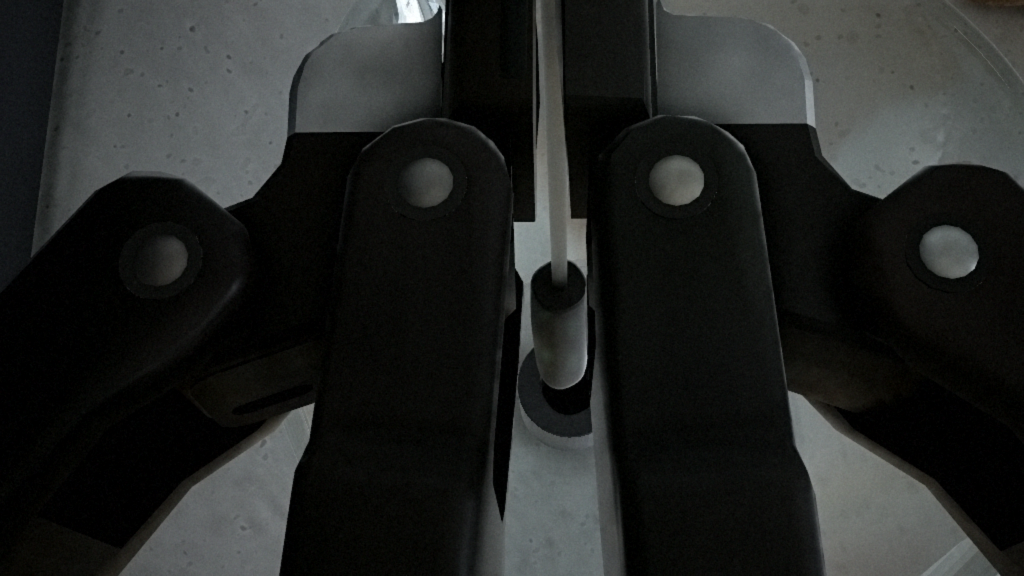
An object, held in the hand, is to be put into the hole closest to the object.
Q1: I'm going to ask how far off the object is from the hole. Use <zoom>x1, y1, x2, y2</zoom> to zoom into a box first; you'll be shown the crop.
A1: <zoom>500, 290, 650, 440</zoom>
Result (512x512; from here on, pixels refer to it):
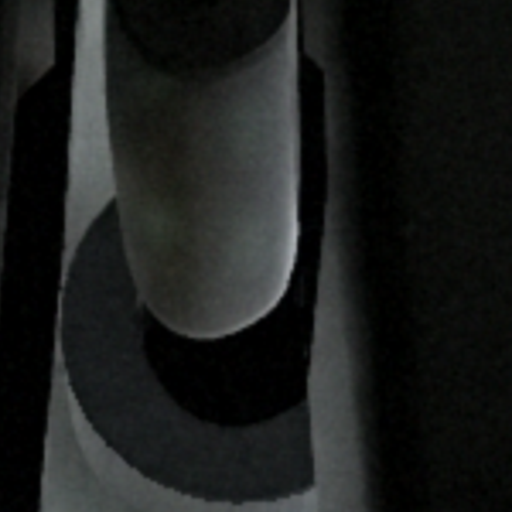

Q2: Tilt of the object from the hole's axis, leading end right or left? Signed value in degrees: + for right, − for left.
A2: 1

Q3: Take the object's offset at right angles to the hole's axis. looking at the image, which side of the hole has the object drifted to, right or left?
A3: left

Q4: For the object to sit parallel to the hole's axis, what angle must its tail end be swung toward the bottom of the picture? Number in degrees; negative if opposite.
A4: 1

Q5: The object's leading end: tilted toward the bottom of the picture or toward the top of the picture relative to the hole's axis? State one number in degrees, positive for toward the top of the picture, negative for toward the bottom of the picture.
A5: -1

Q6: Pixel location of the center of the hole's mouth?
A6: [240, 321]

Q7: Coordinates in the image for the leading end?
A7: [209, 262]

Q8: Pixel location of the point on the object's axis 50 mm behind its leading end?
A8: [206, 101]

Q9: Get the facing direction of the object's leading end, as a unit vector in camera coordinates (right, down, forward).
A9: [0.04, 0.27, 0.96]

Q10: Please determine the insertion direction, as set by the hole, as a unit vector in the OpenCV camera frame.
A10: [0.03, 0.26, 0.97]

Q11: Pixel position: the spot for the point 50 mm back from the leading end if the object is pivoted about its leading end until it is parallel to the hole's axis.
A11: [217, 109]

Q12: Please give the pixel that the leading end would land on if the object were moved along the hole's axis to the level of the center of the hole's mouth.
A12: [205, 328]
